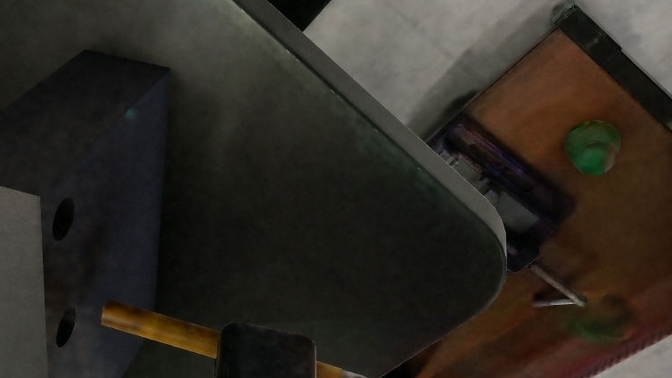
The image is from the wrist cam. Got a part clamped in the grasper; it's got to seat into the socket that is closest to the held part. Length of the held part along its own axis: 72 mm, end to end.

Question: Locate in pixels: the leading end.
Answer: x=102, y=310
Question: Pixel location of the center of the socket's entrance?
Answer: x=66, y=327
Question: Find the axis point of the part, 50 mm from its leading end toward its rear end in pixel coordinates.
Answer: x=300, y=369
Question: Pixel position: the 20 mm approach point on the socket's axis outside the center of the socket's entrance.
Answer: x=143, y=350
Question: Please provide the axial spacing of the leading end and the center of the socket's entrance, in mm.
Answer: 6 mm
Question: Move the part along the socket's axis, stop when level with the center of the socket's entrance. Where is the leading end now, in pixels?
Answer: x=78, y=303
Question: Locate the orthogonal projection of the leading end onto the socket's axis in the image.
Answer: x=90, y=334
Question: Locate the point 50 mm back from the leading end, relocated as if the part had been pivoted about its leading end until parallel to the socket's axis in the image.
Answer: x=300, y=369
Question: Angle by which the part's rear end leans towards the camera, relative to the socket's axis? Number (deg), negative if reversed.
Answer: -6.9
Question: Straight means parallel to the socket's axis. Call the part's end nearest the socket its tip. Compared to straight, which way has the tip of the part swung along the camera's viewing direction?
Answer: Toward the camera
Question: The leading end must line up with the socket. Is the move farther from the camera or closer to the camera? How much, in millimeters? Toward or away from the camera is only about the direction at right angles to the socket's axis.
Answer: closer, 3 mm
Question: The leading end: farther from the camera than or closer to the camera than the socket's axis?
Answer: farther
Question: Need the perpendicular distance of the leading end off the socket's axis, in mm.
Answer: 7 mm
